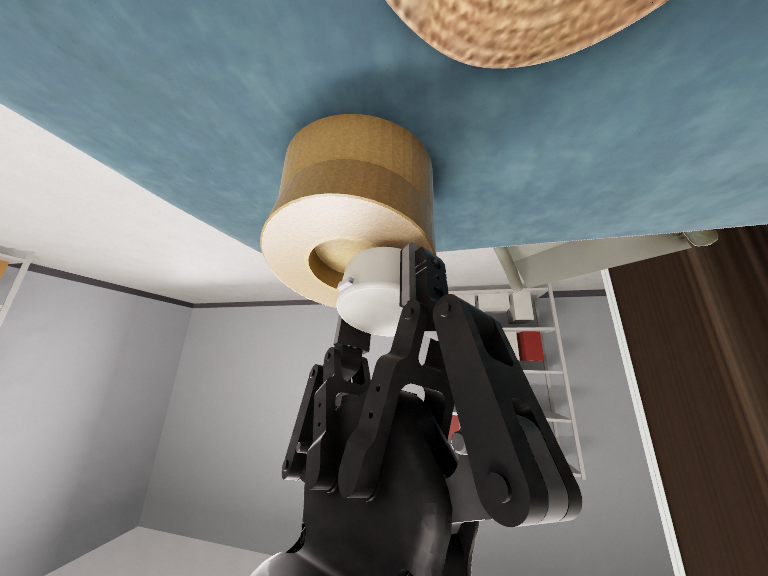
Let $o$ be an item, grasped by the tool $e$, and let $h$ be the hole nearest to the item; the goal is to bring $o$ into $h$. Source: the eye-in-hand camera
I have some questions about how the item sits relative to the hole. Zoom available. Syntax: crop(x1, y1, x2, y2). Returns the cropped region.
crop(260, 130, 520, 390)
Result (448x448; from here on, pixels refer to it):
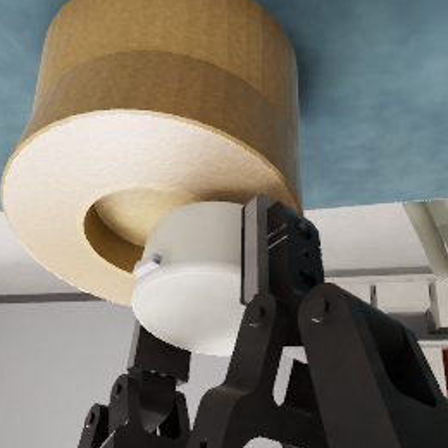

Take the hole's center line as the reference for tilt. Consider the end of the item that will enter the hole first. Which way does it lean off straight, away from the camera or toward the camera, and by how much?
Away from the camera, 2.1°

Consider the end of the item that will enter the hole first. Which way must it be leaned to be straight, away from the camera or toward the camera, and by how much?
Toward the camera, 2.1°

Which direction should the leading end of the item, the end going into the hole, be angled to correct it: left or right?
left

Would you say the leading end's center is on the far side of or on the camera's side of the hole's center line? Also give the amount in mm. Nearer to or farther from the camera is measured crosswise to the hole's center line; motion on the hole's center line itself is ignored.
Camera's side, 9.5 mm

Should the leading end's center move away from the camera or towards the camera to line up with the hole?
Away

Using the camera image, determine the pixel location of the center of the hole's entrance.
[155, 240]

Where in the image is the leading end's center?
[221, 256]

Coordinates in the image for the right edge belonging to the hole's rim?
[225, 249]

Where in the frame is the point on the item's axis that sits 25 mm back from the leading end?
[214, 314]

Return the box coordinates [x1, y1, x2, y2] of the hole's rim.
[83, 188, 225, 279]

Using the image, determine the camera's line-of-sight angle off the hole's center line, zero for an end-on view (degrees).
52.0°

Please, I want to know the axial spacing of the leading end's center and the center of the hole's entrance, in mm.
10.6 mm

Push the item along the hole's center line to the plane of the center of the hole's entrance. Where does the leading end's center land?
[222, 233]

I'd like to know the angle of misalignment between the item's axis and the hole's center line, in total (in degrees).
2.9°
